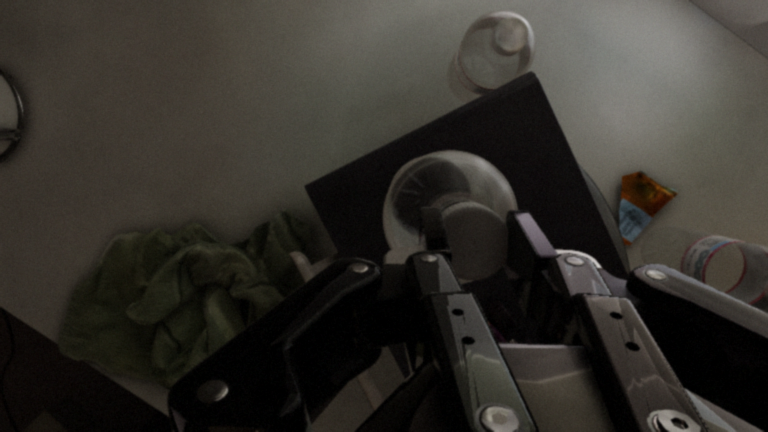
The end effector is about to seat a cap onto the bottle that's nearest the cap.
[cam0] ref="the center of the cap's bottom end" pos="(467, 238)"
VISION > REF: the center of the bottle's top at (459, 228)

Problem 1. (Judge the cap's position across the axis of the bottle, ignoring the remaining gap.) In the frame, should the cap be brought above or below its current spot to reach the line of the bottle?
Above
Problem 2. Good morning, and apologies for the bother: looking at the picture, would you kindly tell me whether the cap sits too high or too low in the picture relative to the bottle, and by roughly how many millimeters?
Too low, by 1.8 mm
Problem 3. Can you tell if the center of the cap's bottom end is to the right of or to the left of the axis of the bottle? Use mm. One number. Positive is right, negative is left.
1.4
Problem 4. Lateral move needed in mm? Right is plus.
-1.4 mm
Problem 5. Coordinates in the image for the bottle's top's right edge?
(495, 228)
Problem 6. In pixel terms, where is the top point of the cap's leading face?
(467, 201)
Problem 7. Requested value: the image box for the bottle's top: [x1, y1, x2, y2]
[424, 192, 494, 262]
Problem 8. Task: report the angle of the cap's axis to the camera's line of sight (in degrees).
13
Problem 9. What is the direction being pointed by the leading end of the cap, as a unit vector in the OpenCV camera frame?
[0.02, -0.11, 0.99]
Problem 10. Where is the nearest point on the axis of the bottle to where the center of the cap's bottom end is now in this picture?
(463, 233)
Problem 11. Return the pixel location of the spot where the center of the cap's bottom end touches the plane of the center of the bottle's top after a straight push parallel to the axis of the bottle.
(462, 232)
